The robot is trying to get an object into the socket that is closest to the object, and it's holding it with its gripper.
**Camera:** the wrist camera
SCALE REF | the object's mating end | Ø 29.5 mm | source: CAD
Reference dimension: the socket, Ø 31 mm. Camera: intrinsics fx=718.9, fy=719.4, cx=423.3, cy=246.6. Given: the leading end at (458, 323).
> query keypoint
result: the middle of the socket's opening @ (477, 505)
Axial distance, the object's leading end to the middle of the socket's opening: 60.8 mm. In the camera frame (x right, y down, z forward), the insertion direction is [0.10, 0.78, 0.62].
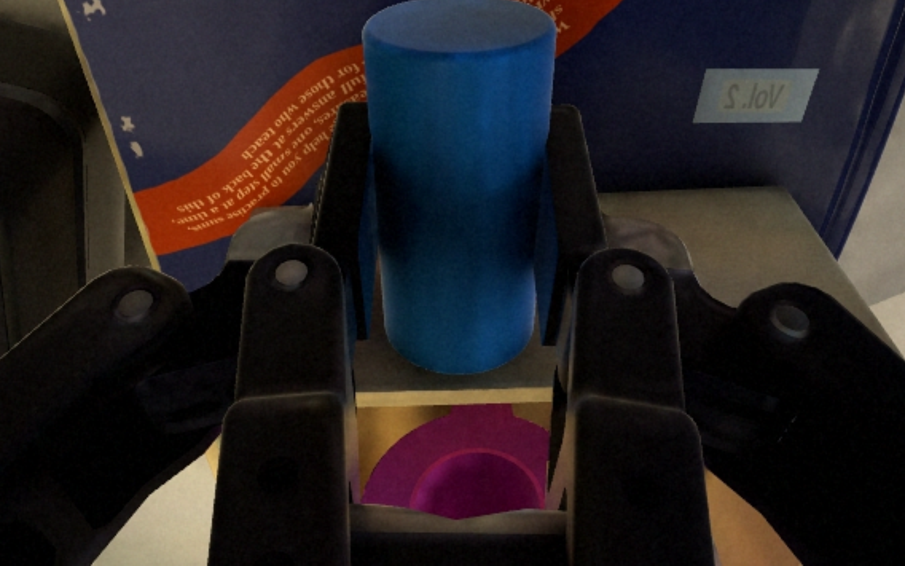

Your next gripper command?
Tilt the object's rear end 4° left and 4° to the near side, pivoting on its leading end. Shift the object 2.3 mm to the near side. Then push it straight in.
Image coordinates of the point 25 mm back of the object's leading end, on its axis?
(458, 216)
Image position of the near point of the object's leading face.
(464, 377)
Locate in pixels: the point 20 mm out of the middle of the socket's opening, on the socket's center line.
(471, 457)
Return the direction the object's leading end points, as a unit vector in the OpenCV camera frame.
[0.03, 0.82, 0.57]
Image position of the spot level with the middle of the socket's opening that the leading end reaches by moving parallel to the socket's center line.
(476, 497)
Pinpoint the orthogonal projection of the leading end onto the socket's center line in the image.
(458, 332)
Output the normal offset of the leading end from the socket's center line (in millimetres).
2.3
